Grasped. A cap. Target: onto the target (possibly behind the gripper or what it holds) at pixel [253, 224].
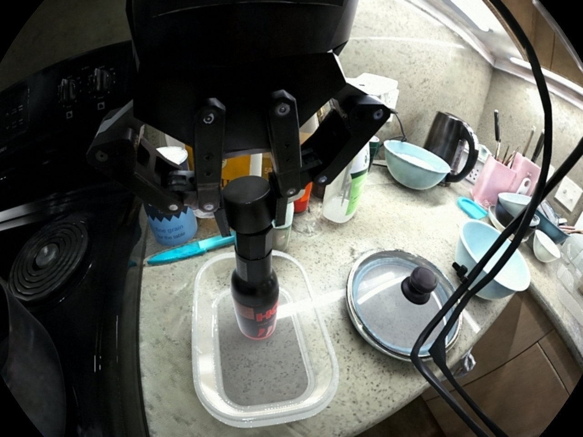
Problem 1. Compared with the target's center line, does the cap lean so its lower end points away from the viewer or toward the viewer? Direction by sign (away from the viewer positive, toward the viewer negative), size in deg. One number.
3.8
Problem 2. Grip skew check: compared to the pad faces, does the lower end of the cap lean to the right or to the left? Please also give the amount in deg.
right, 0.2 degrees
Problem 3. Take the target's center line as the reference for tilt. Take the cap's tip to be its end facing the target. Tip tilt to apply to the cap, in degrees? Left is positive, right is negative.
+6.7°
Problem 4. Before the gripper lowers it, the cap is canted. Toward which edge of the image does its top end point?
Left
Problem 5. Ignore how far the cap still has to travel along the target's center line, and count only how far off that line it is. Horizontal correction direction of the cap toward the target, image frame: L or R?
R
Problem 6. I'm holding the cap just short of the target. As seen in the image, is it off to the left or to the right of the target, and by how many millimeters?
To the left, 1.6 mm
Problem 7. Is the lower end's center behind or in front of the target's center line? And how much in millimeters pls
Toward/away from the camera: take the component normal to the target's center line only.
behind, 4.6 mm
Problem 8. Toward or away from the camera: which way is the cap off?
Away from the camera
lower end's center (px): (250, 216)
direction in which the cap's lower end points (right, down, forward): [0.00, 0.74, 0.68]
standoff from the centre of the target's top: 3.3 mm
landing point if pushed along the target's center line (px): (250, 220)
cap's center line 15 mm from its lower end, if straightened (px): (250, 199)
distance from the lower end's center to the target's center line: 4.9 mm
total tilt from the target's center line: 7.7 degrees
